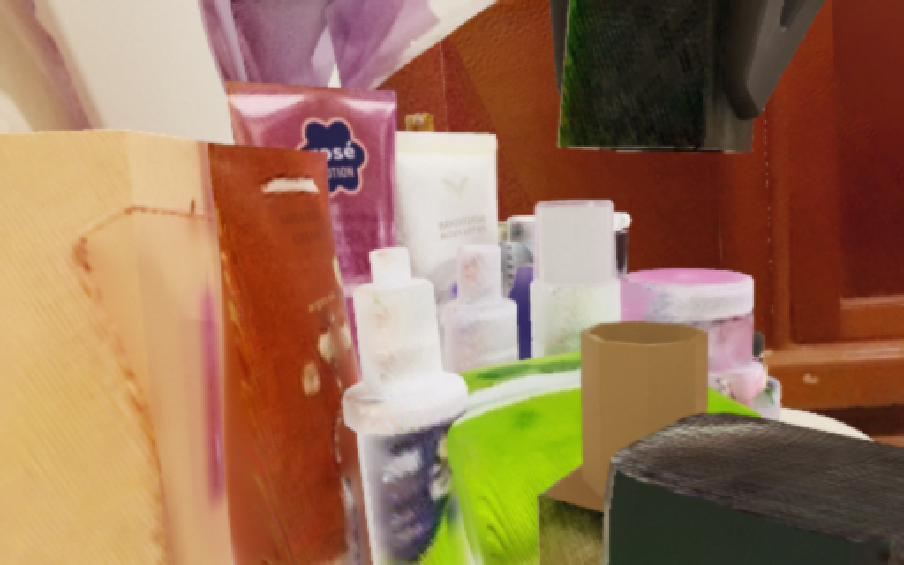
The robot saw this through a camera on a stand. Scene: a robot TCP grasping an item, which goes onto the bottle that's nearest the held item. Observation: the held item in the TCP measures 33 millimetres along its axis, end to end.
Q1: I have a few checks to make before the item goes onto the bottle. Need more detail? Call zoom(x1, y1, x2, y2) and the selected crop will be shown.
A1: zoom(400, 0, 870, 470)
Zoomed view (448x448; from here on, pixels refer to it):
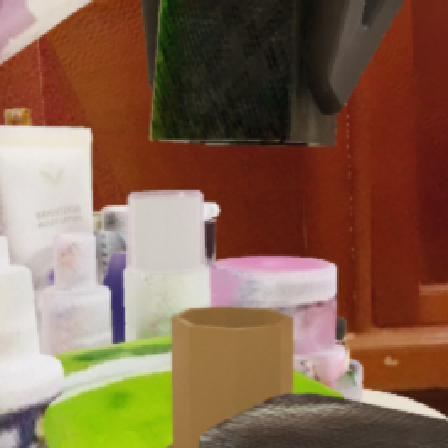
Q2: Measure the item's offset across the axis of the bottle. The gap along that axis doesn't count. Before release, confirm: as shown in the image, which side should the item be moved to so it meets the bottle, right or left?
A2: Left
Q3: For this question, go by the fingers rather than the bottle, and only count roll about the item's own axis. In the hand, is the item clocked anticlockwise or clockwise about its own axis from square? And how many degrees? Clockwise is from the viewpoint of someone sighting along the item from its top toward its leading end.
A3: 2 degrees clockwise
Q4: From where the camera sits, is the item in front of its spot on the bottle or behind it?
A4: behind
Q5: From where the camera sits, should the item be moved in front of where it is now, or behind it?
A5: in front
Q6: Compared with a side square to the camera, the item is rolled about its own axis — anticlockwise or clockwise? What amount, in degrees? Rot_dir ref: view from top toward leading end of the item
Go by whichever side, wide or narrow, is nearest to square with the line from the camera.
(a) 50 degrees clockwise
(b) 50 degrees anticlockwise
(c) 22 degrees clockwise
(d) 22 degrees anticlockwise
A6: c
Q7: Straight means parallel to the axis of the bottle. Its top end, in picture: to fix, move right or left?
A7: left
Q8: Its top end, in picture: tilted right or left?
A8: right
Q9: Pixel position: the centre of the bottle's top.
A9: (231, 316)
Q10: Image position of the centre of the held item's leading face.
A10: (244, 142)
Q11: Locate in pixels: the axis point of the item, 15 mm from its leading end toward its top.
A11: (250, 65)
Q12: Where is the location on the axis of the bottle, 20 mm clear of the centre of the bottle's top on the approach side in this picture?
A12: (231, 216)
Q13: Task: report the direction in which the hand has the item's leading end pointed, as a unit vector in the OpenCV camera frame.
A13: [-0.03, 0.99, 0.16]
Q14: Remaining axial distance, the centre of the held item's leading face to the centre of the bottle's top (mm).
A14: 34.3 mm
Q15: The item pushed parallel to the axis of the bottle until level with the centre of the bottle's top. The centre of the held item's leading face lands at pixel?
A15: (244, 310)
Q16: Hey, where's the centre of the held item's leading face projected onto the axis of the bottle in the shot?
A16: (230, 142)
